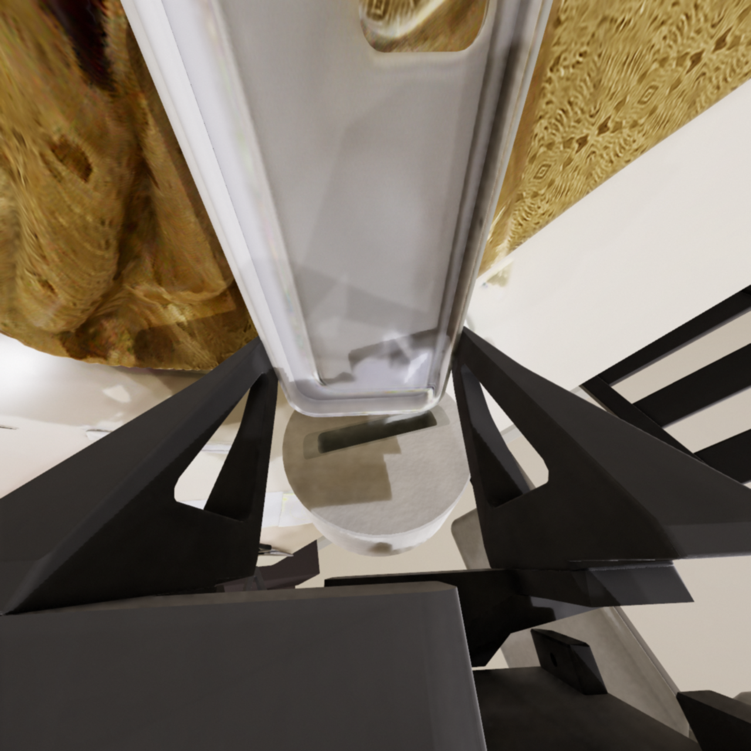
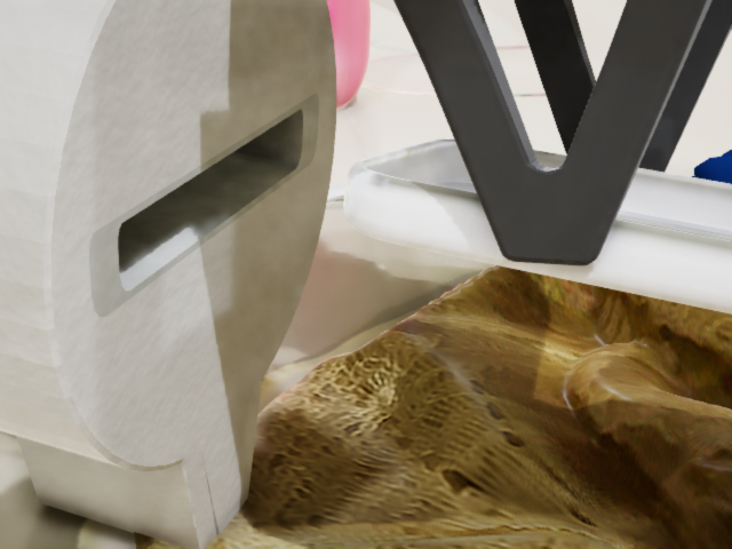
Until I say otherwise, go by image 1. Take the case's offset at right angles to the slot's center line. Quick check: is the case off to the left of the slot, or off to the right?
It's off to the left.
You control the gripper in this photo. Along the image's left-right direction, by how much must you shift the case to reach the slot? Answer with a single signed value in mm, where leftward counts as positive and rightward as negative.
-6.0 mm
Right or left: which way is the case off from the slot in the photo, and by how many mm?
Left, 6.0 mm
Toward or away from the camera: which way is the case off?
Toward the camera
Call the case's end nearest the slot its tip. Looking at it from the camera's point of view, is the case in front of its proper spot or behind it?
front
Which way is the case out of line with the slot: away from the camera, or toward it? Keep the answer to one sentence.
It is out of line toward the camera.
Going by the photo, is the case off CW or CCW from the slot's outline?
It's off 13° CW.
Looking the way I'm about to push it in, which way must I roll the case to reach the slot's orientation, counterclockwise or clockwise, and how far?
Counterclockwise, 13°.
